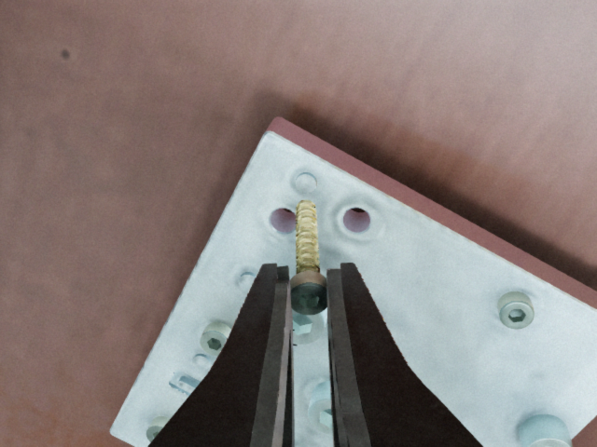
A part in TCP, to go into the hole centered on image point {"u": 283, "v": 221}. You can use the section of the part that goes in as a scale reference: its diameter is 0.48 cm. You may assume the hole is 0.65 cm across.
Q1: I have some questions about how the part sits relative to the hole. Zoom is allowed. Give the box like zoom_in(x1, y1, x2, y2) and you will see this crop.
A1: zoom_in(230, 120, 390, 280)
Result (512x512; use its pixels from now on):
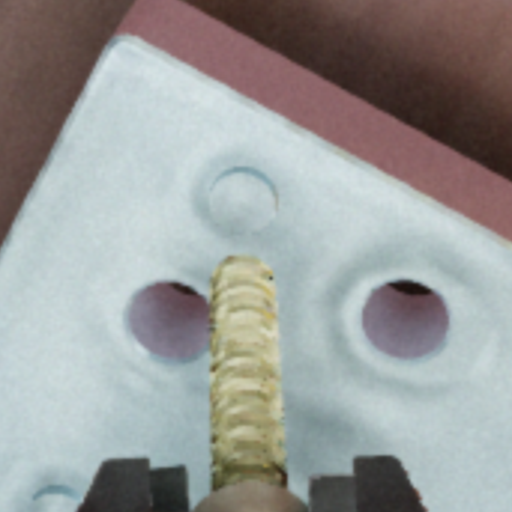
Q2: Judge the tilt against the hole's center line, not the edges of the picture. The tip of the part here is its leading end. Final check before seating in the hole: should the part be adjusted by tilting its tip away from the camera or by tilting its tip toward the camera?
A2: It should be adjusted by tilting its tip 4° away from the camera.
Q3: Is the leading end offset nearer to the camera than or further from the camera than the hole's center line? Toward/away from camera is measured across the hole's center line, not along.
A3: Nearer
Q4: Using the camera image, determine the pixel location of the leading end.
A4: (242, 273)
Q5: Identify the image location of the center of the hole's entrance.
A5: (170, 322)
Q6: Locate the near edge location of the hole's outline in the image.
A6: (183, 286)
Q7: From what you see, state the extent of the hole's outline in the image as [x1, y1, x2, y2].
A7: [127, 283, 212, 360]
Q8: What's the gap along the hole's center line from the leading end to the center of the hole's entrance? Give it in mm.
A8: 3.5 mm
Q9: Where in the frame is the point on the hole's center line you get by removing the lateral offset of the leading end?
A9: (161, 342)
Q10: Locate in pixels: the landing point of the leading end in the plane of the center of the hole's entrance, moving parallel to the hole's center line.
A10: (249, 254)
